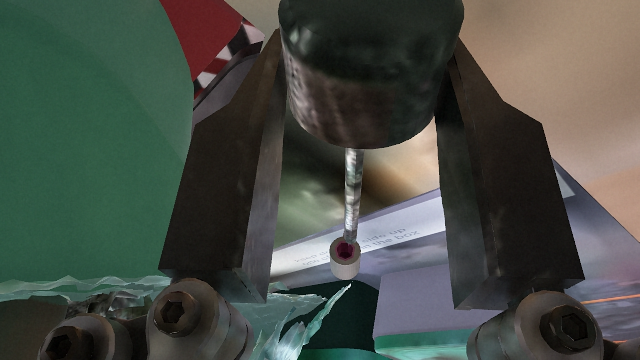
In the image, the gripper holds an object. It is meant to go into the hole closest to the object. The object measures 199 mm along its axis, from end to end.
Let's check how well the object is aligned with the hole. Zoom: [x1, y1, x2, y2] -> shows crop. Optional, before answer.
[300, 170, 400, 270]
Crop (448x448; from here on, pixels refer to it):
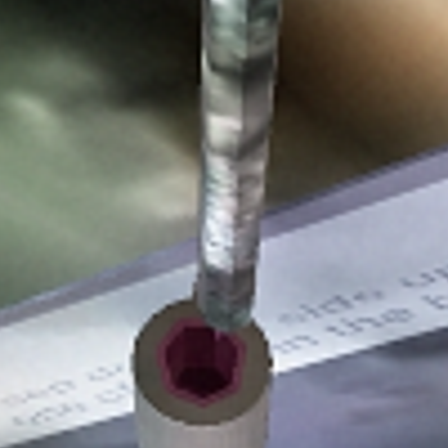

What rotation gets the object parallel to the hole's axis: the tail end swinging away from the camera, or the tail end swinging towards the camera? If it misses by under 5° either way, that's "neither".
neither

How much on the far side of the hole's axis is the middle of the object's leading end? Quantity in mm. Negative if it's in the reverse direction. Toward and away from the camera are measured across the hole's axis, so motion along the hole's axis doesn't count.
1.6

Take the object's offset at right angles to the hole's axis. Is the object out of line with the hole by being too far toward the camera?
No
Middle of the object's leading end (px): (226, 307)
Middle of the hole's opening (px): (201, 360)
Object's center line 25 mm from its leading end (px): (232, 198)
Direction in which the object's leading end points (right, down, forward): [0.04, 0.56, 0.83]
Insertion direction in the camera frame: [0.05, 0.55, 0.83]
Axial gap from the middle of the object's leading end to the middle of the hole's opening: 11.0 mm
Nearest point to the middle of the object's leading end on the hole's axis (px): (201, 320)
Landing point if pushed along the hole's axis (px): (224, 347)
